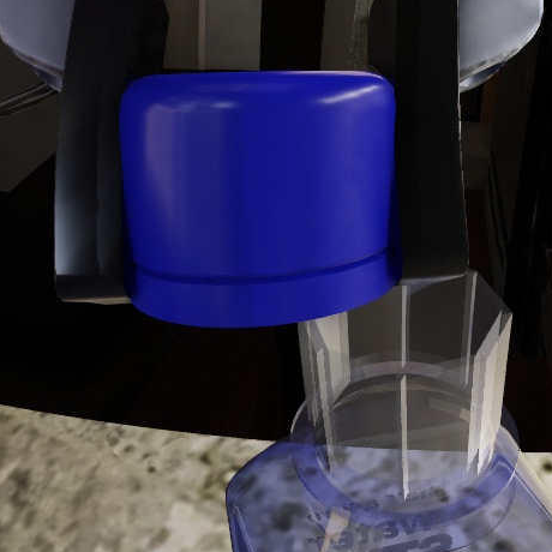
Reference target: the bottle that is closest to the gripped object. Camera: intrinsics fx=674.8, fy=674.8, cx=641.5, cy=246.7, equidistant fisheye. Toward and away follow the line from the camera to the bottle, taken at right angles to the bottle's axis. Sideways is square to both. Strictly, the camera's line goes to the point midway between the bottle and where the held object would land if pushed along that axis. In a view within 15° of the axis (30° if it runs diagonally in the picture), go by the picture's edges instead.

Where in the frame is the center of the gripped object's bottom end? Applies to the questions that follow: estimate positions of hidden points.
(263, 277)
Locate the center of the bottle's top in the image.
(403, 308)
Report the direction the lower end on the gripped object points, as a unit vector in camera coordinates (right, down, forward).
[-0.07, 0.97, 0.24]
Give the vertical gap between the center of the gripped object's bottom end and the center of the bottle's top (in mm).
4.8
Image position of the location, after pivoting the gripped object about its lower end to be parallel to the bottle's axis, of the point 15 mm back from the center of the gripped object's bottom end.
(255, 151)
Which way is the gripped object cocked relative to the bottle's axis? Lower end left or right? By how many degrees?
1 degree right
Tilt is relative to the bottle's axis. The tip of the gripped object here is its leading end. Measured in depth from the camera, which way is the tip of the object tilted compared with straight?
Toward the camera
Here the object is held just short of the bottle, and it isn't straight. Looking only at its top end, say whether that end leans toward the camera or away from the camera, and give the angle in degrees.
Away from the camera, 16°
